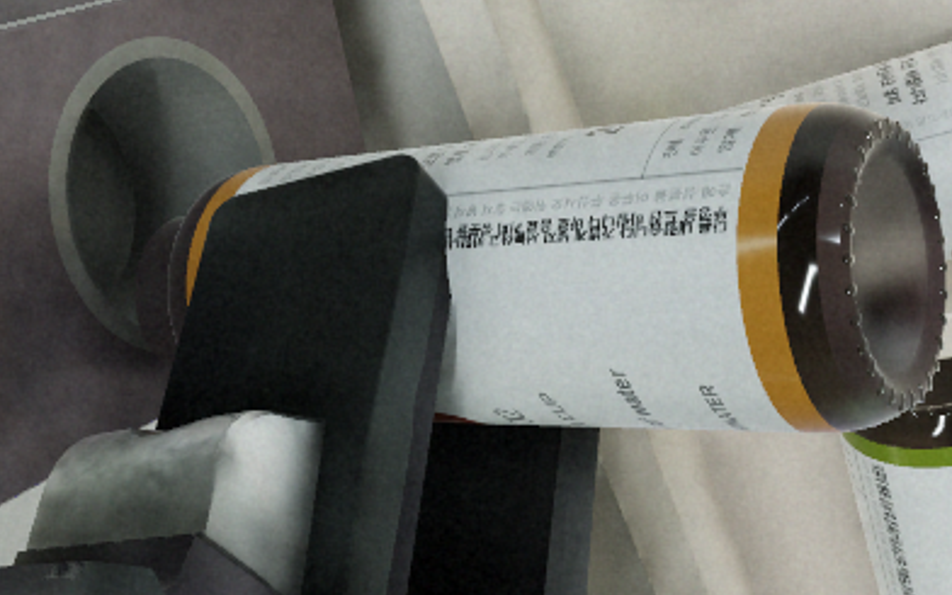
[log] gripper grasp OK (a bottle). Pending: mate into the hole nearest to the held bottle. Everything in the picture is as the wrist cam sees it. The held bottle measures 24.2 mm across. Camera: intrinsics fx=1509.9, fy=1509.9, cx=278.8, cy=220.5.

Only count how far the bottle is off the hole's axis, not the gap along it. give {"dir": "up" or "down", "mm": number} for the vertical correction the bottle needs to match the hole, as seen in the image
{"dir": "up", "mm": 10.2}

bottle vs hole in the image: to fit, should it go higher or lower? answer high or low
high
